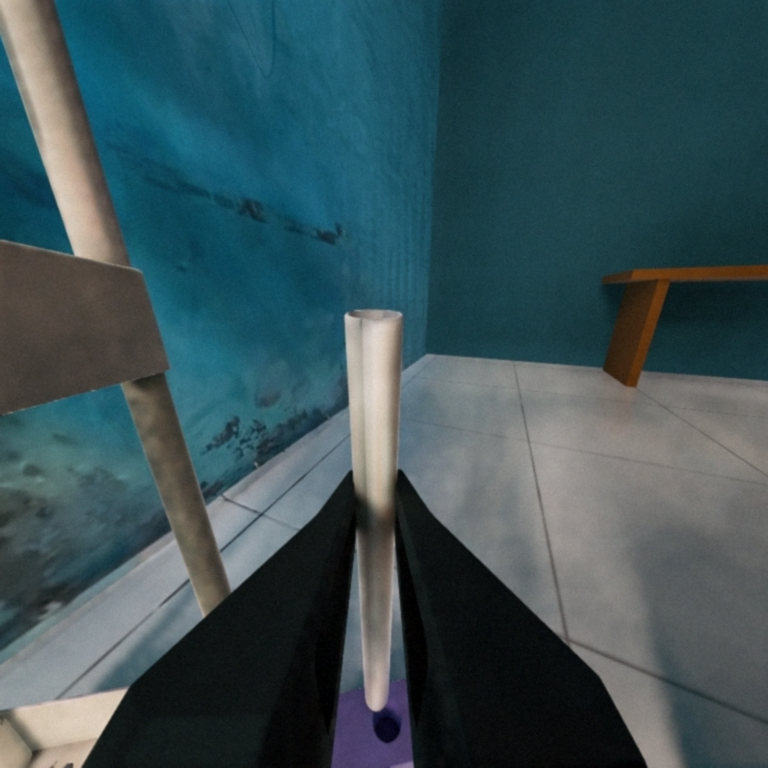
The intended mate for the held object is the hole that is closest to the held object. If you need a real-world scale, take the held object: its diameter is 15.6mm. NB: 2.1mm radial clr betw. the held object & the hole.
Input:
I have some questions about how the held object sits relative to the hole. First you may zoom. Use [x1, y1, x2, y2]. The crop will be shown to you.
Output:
[290, 608, 450, 768]
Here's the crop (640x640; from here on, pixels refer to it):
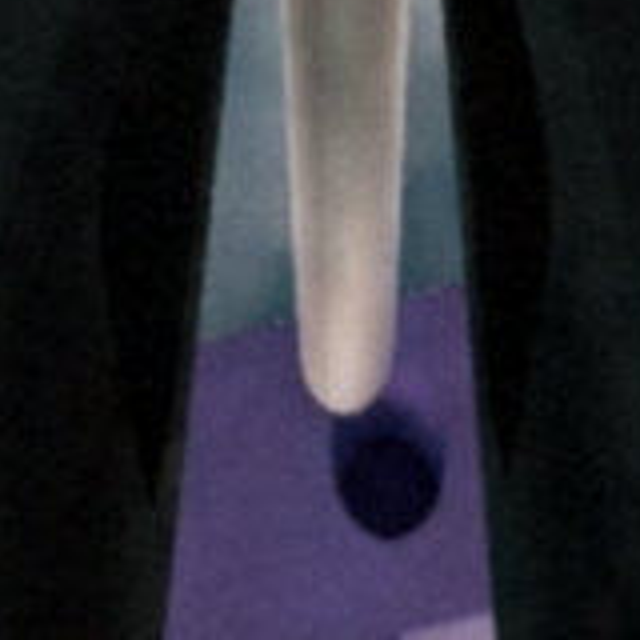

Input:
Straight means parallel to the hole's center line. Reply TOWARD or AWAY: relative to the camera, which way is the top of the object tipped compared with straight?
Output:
TOWARD

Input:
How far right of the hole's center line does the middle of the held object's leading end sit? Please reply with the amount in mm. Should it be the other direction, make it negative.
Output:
-6.8

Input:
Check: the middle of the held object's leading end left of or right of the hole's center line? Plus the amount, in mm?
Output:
6.8 mm left

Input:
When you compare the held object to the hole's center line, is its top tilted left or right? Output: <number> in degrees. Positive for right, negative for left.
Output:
0.5

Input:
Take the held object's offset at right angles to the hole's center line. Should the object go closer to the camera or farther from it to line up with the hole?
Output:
Closer

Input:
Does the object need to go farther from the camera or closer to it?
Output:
Closer to the camera, by 2.6 mm.
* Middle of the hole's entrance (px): (388, 445)
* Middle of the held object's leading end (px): (347, 340)
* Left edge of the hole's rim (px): (330, 446)
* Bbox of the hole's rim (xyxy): [330, 359, 446, 540]
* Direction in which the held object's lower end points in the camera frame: [-0.01, 0.91, 0.42]
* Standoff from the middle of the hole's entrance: 24.9 mm
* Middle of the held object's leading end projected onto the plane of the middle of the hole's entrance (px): (348, 423)
